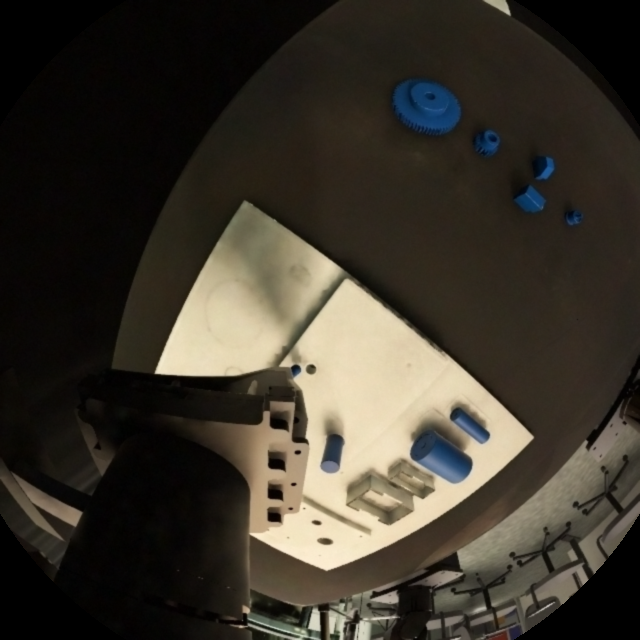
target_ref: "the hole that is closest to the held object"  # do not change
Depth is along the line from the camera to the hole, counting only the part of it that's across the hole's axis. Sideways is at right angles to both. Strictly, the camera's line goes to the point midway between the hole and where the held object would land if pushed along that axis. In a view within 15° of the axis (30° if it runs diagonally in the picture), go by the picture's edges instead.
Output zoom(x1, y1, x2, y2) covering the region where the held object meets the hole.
zoom(260, 310, 360, 410)
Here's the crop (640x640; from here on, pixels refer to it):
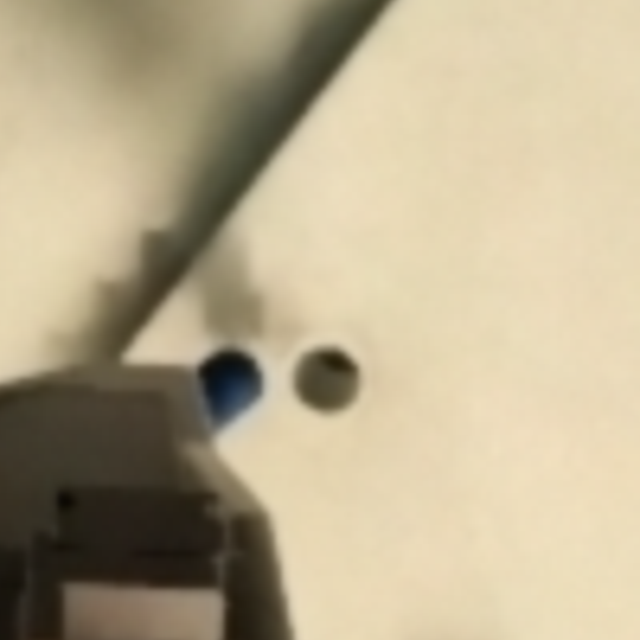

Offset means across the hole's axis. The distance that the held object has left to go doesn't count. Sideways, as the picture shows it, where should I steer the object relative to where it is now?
Further right

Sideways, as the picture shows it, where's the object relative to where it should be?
Too far left

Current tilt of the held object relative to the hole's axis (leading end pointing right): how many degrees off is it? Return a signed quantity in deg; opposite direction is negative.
8

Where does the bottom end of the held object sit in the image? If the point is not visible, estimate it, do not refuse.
(234, 377)

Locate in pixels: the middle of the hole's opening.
(326, 380)

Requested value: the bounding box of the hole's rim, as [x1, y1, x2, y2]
[291, 347, 360, 413]

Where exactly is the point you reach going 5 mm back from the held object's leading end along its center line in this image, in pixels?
(218, 391)

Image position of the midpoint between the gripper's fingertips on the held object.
(133, 431)

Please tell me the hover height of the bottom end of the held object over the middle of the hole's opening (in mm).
6.7

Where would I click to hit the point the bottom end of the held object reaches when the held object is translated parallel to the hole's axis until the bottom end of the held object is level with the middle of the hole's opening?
(247, 358)
